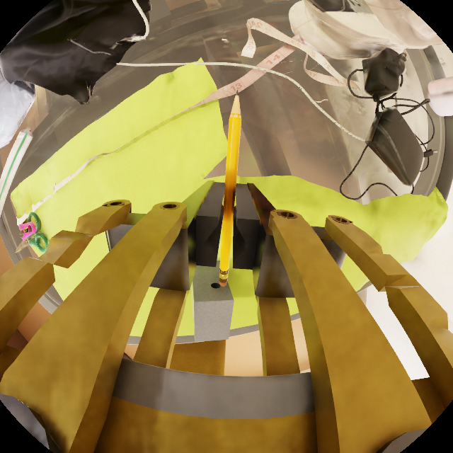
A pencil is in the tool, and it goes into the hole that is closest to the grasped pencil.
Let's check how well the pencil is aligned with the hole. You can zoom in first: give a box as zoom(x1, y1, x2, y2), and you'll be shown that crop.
zoom(170, 220, 270, 320)
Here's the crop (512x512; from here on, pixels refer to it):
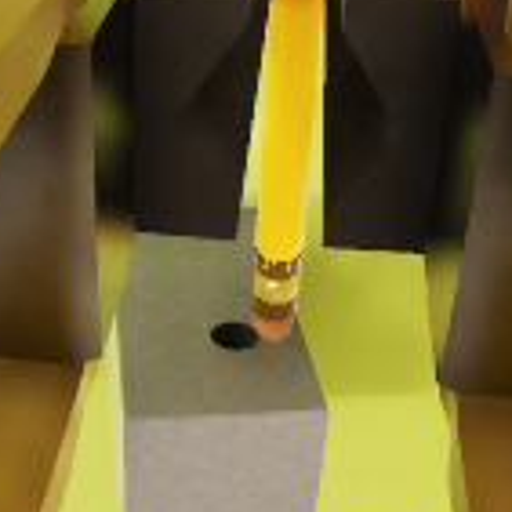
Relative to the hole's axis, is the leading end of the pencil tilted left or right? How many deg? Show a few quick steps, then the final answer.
Leading end at (272, 331)
50 mm back along its center line: (292, 65)
If it were straight, that would be at (298, 47)
The difference has a component of 4.7 px left
At about 7.09 px/mm, that's 4.7 / 7.09 = 0.7 mm
Its tail end leans asin(0.7 / 50) = 1° that way, so its leading end points right
=> Right, 1°
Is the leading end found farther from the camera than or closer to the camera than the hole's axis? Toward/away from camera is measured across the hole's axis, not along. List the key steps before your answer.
Leading end at (272, 331), hole at (234, 335)
Gap along the axis ≈ 3.0 mm
Pushed straight in, it lands at (271, 346)
Its miss has a component of 7.3 px closer to the camera
Scale that way ≈ 3.49 px/mm
Offset = 7.3 / 3.49 = 2.1 mm
=> Closer
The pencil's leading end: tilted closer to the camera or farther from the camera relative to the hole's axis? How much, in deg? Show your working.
Leading end at (272, 331)
50 mm back along its center line: (292, 65)
If it were straight, that would be at (298, 47)
The difference has a component of 15.8 px closer to the camera
At about 2.43 px/mm, that's 15.8 / 2.43 = 6.5 mm
Its tail end leans asin(6.5 / 50) = 7° that way, so its leading end points farther from the camera
=> Farther, 7°
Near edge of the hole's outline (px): (233, 350)
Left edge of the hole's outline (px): (209, 333)
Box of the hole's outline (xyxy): [209, 321, 259, 350]
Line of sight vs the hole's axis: 54°
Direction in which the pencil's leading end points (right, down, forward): [-0.06, 0.90, 0.44]
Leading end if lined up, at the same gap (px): (235, 321)
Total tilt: 7°
